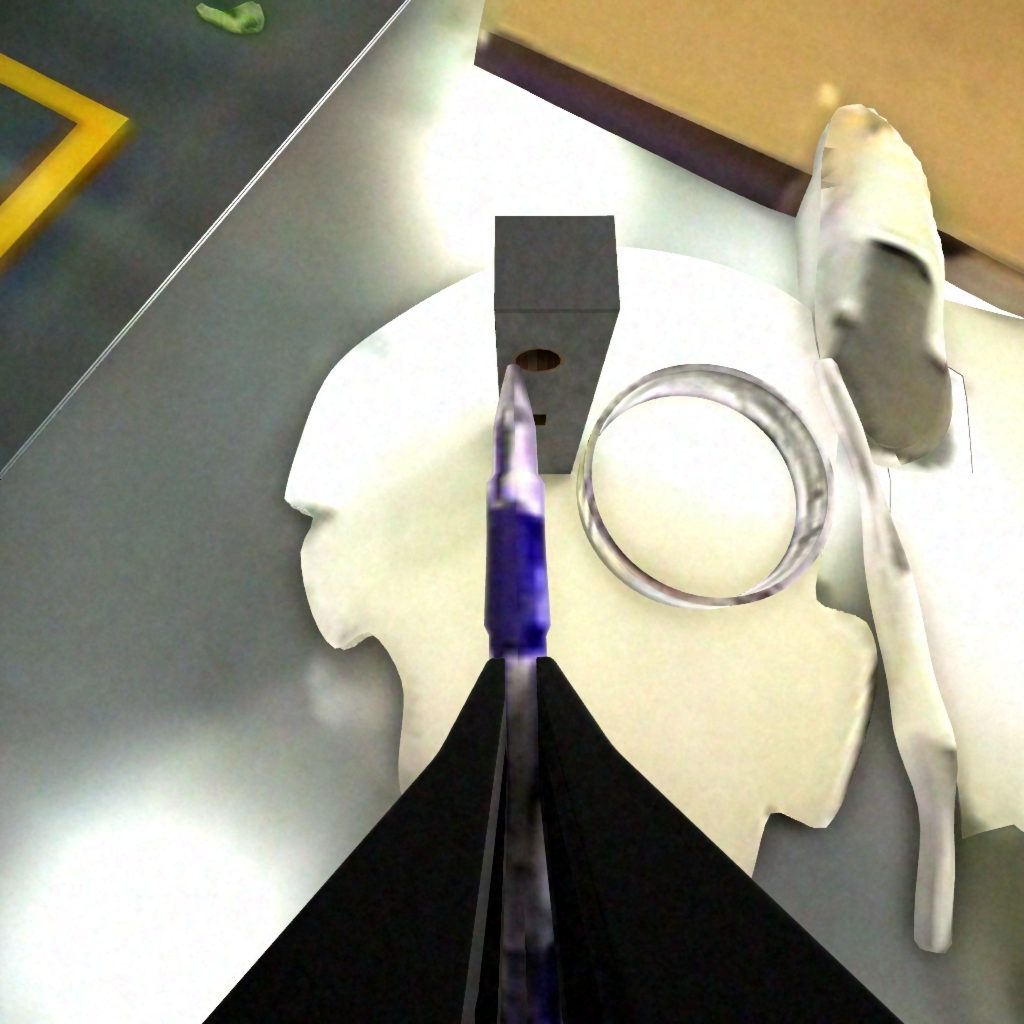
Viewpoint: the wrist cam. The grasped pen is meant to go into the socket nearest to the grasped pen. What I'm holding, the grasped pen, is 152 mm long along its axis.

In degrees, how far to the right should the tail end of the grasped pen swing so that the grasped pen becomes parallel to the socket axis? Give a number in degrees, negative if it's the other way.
-1
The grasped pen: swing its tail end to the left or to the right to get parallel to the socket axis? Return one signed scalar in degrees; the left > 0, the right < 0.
1
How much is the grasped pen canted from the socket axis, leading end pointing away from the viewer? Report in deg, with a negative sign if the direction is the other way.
-6
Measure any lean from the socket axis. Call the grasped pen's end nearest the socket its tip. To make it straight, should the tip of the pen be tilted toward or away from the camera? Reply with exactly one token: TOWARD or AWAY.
AWAY
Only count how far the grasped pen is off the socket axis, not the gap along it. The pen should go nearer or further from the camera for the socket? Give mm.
Further, 3.9 mm.
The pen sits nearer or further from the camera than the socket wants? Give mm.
Nearer, 3.9 mm.
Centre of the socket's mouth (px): (538, 361)
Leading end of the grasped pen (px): (513, 366)
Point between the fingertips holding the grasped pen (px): (520, 682)
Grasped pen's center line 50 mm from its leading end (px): (518, 601)
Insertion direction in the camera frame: [0.00, -0.96, 0.27]
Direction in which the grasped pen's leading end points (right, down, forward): [-0.02, -0.98, 0.18]
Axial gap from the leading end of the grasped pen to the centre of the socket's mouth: 3.5 mm
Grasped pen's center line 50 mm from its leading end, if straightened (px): (514, 599)
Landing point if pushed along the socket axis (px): (513, 352)
